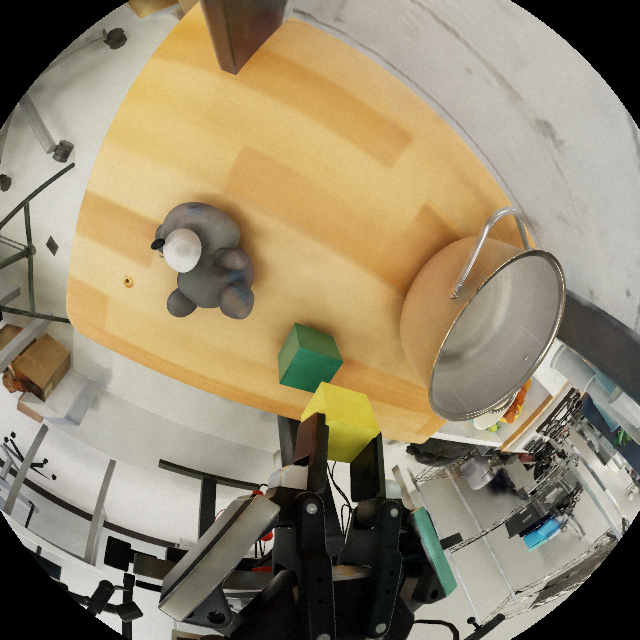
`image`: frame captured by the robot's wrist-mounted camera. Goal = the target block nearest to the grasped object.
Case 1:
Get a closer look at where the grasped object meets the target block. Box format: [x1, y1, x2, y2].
[240, 340, 420, 520]
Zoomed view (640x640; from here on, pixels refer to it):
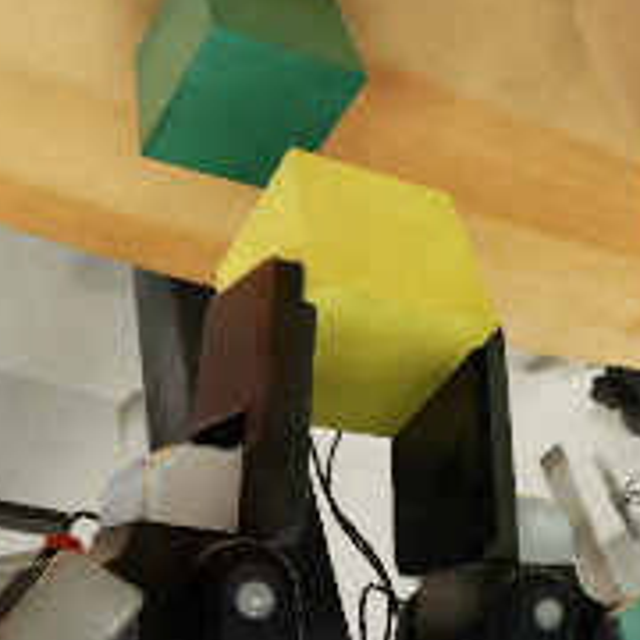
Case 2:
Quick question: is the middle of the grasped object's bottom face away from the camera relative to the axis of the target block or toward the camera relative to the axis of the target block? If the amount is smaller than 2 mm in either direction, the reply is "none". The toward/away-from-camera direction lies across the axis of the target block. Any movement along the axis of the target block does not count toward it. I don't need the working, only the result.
Away
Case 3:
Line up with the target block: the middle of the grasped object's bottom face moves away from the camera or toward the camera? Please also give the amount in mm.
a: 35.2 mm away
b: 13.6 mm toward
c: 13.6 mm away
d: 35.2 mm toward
b
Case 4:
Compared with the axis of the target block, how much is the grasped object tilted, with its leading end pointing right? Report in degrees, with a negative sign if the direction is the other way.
+3
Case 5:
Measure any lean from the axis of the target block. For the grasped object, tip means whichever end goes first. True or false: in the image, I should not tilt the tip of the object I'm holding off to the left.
False
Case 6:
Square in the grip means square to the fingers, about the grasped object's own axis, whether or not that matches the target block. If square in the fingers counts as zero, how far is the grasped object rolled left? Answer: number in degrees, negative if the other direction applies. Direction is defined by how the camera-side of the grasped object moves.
+2
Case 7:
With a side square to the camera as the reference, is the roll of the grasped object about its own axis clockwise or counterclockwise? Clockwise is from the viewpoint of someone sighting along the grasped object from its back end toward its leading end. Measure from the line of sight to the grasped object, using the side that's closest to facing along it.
Clockwise
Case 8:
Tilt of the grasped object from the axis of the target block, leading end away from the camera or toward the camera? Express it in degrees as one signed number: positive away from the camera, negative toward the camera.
+6
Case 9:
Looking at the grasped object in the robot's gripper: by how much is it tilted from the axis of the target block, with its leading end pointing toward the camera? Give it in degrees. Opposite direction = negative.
-6
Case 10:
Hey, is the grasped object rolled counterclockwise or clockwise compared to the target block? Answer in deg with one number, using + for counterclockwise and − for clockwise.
+2
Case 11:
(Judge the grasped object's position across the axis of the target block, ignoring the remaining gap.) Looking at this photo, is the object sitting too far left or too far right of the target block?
It's sitting too far right.
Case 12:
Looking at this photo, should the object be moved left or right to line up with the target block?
It should be moved left.
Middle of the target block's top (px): (253, 119)
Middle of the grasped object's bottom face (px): (331, 234)
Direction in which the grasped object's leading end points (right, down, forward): [-0.10, -0.40, 0.91]
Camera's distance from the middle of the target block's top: 15.3 cm
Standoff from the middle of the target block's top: 17.3 mm
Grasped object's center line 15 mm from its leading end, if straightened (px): (353, 305)
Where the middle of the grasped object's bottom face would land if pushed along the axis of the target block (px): (310, 163)
